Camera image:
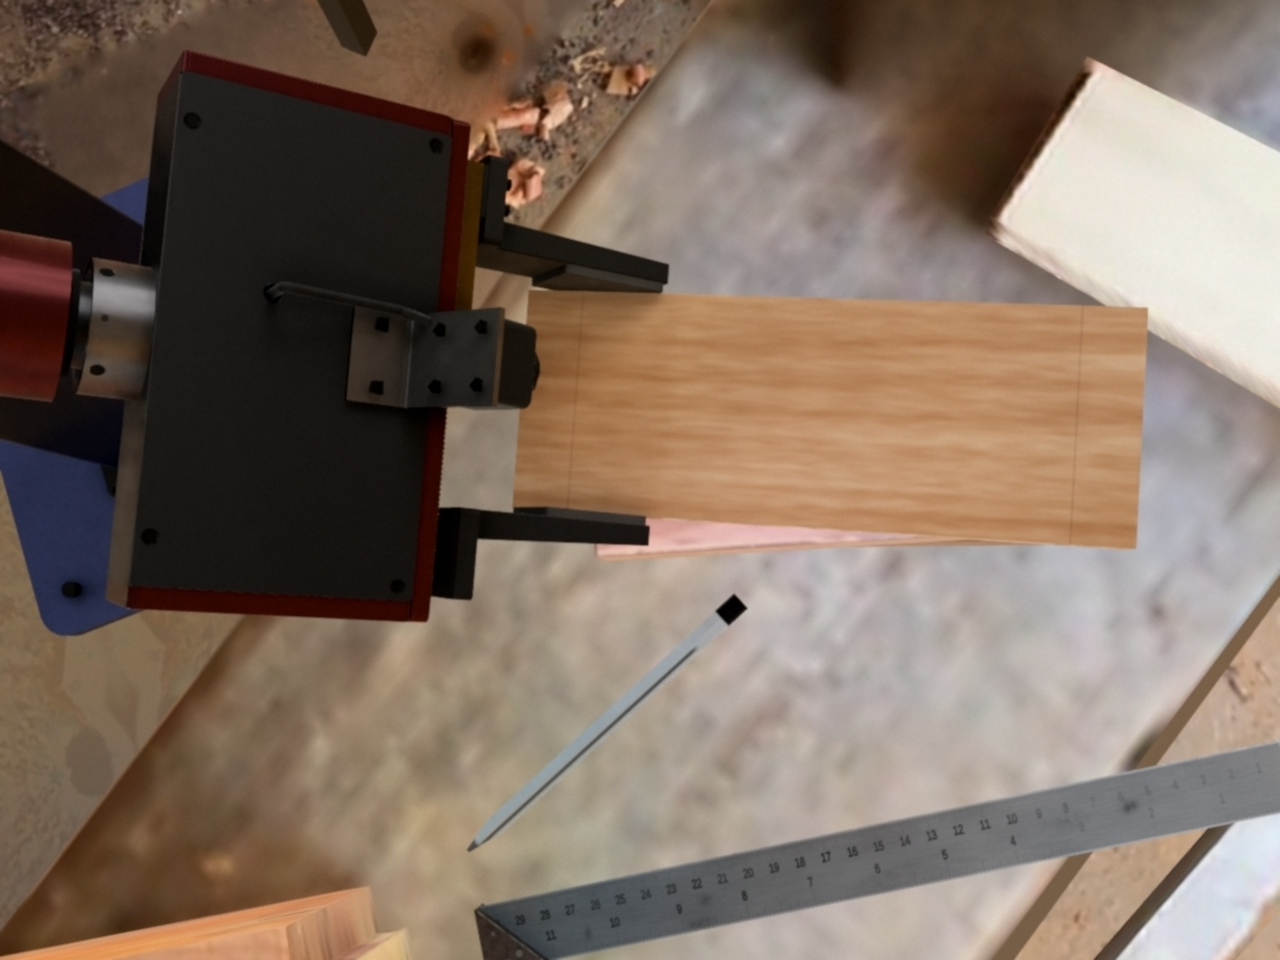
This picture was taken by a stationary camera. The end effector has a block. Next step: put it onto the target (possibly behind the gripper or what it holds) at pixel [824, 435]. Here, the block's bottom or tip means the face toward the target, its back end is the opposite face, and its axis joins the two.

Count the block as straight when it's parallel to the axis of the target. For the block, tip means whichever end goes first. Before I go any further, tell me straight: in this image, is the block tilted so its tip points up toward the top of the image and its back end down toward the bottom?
Yes
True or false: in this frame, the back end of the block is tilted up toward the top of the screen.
False
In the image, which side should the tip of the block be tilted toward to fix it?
Left
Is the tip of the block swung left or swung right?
It's swung right.
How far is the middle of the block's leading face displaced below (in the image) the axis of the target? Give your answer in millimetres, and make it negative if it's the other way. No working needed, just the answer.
-0.6
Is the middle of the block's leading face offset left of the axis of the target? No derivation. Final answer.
yes
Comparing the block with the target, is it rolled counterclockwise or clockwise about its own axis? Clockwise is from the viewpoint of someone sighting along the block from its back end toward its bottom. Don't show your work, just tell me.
clockwise
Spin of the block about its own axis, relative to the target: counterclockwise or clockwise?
clockwise
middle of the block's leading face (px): (820, 419)
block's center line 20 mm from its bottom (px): (816, 412)
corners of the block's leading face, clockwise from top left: (546, 302), (1136, 320), (1124, 549), (530, 510)
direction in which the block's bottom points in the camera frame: [0.20, 0.07, 0.98]
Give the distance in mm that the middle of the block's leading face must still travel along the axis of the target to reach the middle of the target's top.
Can't tell exactly from nearly end-on: probably 19 to 67 mm. A side view would help.
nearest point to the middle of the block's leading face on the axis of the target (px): (823, 421)
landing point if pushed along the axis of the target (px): (821, 433)
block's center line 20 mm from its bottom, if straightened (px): (819, 409)
